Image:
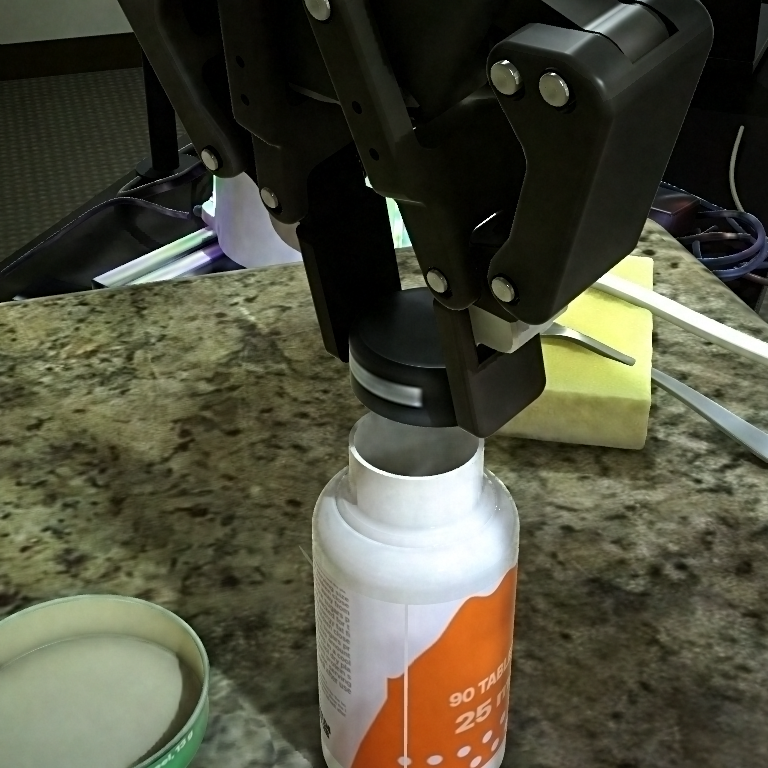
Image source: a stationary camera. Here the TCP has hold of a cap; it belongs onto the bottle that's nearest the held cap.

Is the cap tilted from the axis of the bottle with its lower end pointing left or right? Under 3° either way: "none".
none
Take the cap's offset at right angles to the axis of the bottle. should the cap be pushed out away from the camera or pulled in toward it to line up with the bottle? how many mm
pulled in toward the camera, 4.6 mm
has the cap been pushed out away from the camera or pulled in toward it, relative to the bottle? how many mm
pushed out away from the camera, 4.6 mm
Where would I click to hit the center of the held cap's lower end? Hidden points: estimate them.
(437, 379)
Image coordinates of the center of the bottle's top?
(416, 439)
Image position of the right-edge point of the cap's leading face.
(525, 379)
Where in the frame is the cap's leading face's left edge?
(350, 378)
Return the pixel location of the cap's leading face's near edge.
(437, 429)
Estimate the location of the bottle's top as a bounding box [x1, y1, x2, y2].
[349, 401, 484, 479]
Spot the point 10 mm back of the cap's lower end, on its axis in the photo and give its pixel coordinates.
(437, 341)
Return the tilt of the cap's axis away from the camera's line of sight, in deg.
57°
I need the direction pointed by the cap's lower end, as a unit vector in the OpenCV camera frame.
[0.02, 0.84, 0.54]
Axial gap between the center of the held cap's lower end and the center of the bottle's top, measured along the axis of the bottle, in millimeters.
13.7 mm
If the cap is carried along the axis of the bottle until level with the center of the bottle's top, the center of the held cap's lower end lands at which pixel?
(436, 428)
